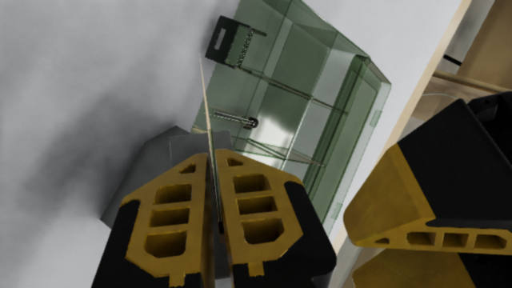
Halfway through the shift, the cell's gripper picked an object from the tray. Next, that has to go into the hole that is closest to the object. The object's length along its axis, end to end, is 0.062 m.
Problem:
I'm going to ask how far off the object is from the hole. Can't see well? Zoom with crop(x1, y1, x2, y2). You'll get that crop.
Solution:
crop(120, 40, 350, 270)
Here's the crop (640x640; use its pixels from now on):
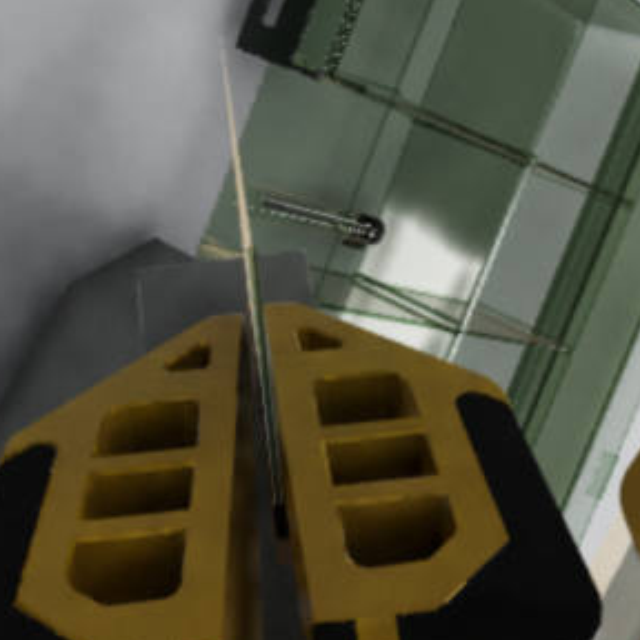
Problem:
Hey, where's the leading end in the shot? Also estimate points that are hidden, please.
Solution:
(265, 402)
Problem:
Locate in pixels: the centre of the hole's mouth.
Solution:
(270, 419)
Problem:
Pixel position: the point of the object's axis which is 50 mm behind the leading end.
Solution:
(243, 189)
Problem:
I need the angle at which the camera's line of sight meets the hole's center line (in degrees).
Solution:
21 degrees
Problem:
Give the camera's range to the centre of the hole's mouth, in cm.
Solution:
20.4 cm
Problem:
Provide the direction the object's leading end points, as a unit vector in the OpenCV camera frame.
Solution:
[-0.02, 0.62, 0.78]
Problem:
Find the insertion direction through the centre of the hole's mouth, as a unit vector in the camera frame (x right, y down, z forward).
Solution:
[-0.04, 0.46, 0.89]
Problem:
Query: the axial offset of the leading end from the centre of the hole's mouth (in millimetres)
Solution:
8 mm
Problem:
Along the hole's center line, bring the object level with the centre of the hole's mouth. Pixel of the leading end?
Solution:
(267, 420)
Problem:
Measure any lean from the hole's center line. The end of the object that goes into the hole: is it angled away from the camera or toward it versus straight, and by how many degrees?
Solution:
Toward the camera, 11°
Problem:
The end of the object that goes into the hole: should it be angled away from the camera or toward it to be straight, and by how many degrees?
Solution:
Away from the camera, 11°
